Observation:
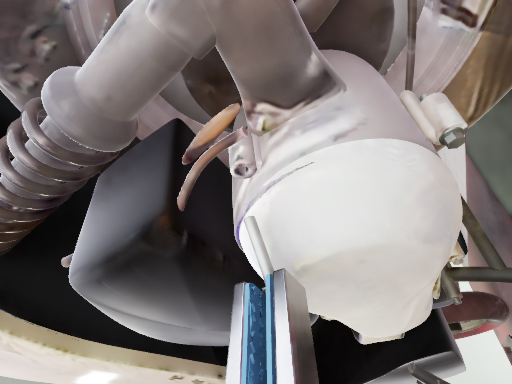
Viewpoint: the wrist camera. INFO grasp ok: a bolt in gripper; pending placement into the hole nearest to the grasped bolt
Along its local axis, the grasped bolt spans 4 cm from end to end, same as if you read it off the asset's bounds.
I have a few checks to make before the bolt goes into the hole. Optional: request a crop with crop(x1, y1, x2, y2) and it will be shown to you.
crop(180, 140, 330, 290)
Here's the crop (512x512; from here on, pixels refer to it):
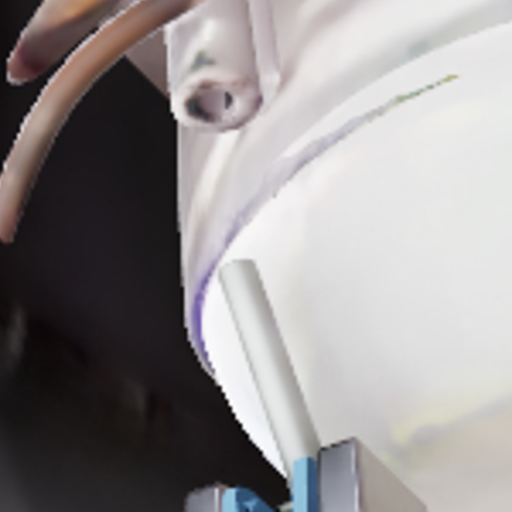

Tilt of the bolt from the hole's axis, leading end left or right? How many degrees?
left, 14°

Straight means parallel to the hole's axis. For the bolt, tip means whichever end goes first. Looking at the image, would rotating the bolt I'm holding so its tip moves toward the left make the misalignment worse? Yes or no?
Yes

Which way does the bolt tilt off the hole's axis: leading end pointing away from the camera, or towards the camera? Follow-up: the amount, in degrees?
towards, 17°

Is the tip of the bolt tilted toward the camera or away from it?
toward
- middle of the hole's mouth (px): (217, 105)
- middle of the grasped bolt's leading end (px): (234, 263)
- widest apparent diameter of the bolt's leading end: 40 px
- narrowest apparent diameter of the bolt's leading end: 11 px
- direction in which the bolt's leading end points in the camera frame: [-0.33, -0.89, 0.33]
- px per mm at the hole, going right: 6.2

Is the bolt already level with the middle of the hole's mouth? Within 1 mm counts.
no
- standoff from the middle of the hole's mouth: 0.0301 m
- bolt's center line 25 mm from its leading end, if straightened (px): (248, 425)
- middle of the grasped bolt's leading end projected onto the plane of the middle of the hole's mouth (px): (221, 108)
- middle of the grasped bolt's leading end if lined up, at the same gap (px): (230, 262)
